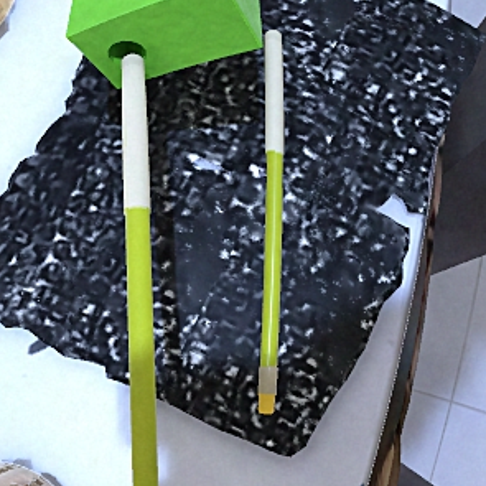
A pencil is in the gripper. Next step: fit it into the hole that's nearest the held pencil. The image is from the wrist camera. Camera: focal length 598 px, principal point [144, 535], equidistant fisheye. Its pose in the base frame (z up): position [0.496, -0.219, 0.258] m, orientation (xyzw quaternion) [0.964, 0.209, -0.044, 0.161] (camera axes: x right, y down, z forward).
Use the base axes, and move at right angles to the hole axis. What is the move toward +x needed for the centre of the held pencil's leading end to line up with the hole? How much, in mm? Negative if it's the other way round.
-1.8
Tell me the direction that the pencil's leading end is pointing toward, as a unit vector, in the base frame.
[-0.44, 0.86, -0.26]
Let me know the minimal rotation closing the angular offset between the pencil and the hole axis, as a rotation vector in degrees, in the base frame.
[-2, -2, -4]
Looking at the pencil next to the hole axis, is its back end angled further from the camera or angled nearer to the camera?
further
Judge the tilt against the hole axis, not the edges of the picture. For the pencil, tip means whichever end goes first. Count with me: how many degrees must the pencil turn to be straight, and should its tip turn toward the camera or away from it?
1.6 degrees, away from the camera.
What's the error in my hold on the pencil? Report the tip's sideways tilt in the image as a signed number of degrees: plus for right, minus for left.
-4.6°
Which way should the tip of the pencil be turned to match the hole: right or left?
Right
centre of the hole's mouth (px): [127, 53]
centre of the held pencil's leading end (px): [132, 58]
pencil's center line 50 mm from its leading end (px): [136, 175]
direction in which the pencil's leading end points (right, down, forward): [-0.03, -1.00, -0.03]
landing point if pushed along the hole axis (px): [133, 53]
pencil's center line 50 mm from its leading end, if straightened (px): [122, 172]
